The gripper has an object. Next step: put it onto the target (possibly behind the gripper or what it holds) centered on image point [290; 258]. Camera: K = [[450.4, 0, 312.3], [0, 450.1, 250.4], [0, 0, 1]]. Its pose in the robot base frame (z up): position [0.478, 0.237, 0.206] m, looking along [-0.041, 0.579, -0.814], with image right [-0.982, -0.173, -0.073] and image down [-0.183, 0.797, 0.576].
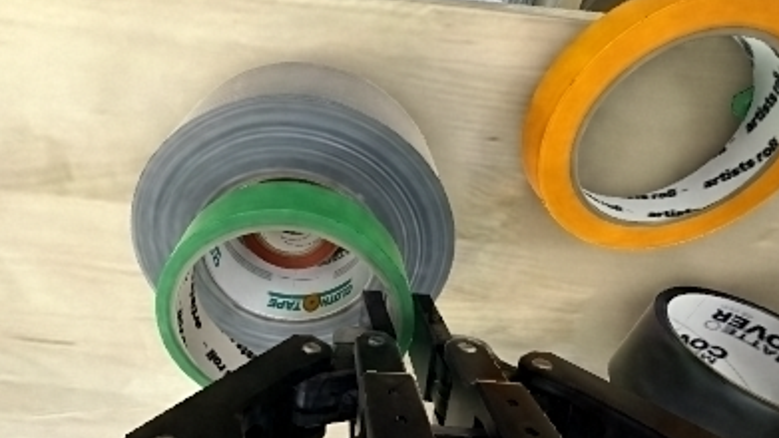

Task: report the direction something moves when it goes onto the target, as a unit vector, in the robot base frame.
[0.00, 0.00, -1.00]
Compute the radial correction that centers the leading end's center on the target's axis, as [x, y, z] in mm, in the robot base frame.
[1.9, 0.7, 0.0]
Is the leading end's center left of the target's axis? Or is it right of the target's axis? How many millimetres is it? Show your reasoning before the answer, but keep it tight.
Leading end at (289, 286), target at (290, 258)
Gap along the axis ≈ 19.4 mm
Pushed straight on, it lands at (294, 258)
Its miss has a component of 4.4 px right
Scale that way ≈ 2.3 px/mm
Offset = 4.4 / 2.3 = 1.9 mm
Final answer: Right, 1.9 mm
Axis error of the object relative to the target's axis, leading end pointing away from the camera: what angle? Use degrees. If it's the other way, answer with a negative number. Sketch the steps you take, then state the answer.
Leading end at (289, 286)
20 mm back along its center line: (284, 318)
If it were straight, that would be at (283, 322)
The difference has a component of 3.8 px closer to the camera
At about 1.99 px/mm, that's 3.8 / 1.99 = 1.9 mm
Its tail end leans asin(1.9 / 20) = 5° that way, so its leading end points farther from the camera
Final answer: 5
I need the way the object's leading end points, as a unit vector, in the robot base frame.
[0.01, 0.10, -1.00]
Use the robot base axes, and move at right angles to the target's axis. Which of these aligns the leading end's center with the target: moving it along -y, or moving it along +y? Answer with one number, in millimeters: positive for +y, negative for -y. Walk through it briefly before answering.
Move right ≈ -1.9 mm, along [-1.00, 0.00, 0.00]
Move farther from the camera ≈ 0.7 mm, along [0.00, 1.00, 0.00]
y: -1.9 × 0.0 + 0.7 × 1.0 = 0.7 mm
Final answer: 0.7
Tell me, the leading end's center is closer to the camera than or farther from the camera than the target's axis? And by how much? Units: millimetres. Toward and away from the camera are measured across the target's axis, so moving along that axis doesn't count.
Closer, 0.7 mm
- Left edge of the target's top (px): (128, 228)
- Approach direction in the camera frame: [0.07, -0.58, 0.81]
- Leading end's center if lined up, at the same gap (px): (284, 287)
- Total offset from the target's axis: 2.0 mm
